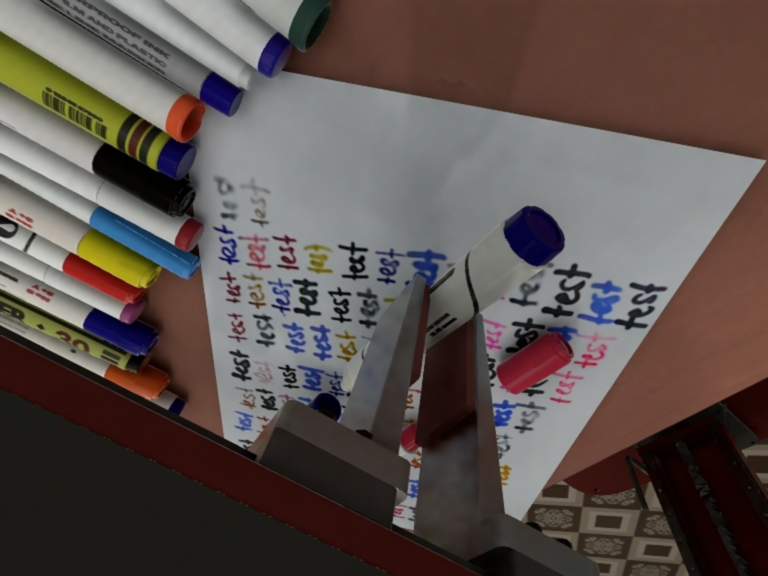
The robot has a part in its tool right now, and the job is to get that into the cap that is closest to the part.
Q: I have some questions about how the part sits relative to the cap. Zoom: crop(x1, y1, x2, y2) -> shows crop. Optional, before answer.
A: crop(290, 340, 390, 440)
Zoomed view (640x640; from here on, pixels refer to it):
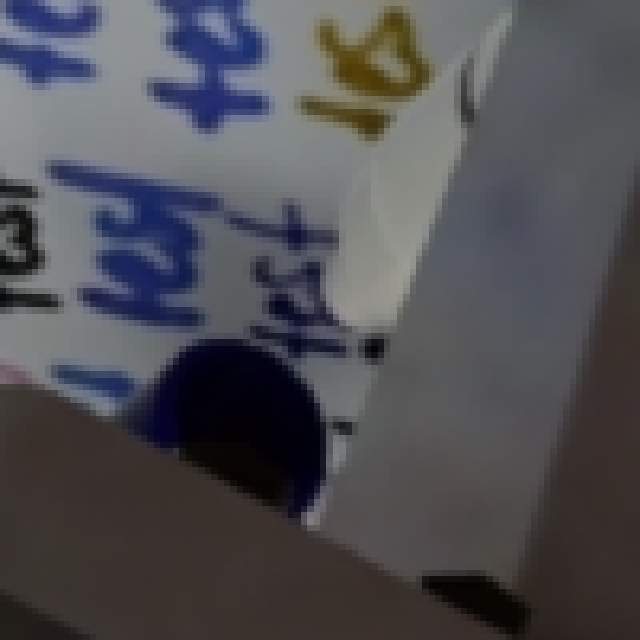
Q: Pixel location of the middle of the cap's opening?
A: [248, 428]
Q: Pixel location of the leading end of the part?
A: [325, 316]
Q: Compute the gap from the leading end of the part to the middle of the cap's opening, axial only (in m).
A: 0.016 m
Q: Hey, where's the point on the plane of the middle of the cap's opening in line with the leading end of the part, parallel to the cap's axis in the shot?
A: [211, 409]
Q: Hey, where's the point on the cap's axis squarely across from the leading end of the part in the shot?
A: [363, 337]
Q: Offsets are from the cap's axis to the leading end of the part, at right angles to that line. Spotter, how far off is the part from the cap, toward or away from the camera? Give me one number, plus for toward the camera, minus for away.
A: +2 mm
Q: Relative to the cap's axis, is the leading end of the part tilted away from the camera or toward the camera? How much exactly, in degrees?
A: Away, 16°
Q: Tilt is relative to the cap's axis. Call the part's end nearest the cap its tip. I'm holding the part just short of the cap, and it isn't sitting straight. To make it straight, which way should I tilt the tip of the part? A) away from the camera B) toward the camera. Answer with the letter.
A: B
